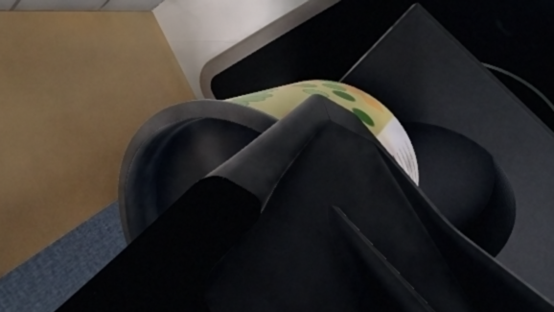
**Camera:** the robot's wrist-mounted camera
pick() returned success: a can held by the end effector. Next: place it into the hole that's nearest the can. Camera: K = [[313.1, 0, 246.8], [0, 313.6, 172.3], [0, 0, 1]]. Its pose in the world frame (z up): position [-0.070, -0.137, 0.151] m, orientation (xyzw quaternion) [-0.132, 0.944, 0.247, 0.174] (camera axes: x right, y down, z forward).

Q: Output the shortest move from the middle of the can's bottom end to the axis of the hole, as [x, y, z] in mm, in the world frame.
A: [-30.1, 8.1, 0.0]

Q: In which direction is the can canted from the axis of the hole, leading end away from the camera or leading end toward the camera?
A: Away

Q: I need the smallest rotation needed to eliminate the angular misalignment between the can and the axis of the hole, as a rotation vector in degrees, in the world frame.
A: [-3, -9, 0]

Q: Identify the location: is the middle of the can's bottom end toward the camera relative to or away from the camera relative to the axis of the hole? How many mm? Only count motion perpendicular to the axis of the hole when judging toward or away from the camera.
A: Toward, 12 mm

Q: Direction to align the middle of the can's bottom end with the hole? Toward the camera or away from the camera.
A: Away

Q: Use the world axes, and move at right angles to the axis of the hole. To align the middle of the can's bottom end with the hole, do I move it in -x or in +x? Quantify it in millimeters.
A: -x, 30 mm

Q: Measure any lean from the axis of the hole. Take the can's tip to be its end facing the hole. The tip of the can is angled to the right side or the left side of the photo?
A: It is angled to the right side.

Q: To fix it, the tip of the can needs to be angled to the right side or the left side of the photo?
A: It needs to be angled to the left side.

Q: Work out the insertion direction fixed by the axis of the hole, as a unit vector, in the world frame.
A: [0.00, 0.00, -1.00]

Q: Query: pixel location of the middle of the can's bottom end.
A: [315, 174]

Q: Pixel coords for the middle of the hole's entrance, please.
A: [395, 213]

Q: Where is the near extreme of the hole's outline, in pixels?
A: [423, 122]

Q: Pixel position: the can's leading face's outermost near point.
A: [332, 80]

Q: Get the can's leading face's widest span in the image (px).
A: 188 px

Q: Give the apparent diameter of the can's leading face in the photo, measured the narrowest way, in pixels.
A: 166 px

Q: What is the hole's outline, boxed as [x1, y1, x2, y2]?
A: [302, 121, 515, 287]

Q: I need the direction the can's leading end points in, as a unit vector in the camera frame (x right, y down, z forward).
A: [0.53, -0.32, 0.79]

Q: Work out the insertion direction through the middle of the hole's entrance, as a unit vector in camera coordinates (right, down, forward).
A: [0.39, -0.42, 0.82]

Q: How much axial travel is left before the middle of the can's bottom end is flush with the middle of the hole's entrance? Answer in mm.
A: 8 mm

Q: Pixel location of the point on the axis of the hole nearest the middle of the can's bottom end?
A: [395, 225]
